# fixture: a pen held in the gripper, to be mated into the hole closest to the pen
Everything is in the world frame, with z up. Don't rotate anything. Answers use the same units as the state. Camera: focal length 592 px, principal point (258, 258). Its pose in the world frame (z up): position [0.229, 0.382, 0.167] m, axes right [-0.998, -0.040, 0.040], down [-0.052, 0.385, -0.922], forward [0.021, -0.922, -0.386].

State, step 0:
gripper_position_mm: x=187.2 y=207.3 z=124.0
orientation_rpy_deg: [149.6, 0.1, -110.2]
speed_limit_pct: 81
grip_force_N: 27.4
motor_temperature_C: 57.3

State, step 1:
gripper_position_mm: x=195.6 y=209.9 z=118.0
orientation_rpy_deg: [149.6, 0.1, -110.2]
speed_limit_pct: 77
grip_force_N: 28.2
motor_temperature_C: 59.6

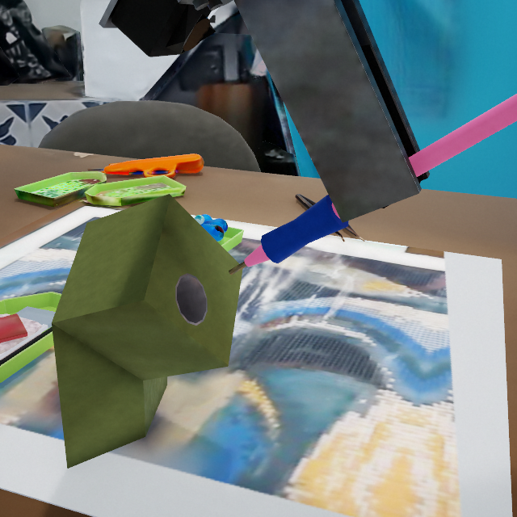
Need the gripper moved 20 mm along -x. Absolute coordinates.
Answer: x=175.6 y=209.9 z=118.0
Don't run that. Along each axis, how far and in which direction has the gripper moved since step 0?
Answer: x=8.4 y=2.6 z=-6.0
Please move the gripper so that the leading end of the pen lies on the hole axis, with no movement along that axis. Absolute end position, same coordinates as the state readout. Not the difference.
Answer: x=197.2 y=218.7 z=114.7
